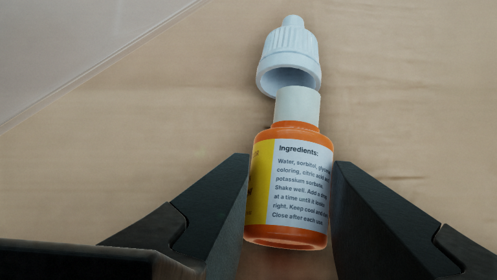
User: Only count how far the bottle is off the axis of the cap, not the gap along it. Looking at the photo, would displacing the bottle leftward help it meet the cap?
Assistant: Yes
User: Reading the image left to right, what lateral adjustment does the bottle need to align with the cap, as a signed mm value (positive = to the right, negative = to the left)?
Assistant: -2.8 mm
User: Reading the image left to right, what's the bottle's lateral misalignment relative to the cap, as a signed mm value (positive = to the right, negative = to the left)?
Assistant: +2.8 mm
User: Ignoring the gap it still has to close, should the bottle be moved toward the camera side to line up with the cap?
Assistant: No
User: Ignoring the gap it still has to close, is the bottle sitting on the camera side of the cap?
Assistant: Yes
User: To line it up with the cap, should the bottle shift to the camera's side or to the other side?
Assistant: the other side
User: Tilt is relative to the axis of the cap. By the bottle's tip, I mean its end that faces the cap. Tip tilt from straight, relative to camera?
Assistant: 9.8° toward the camera.
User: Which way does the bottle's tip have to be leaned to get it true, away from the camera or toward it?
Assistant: Away
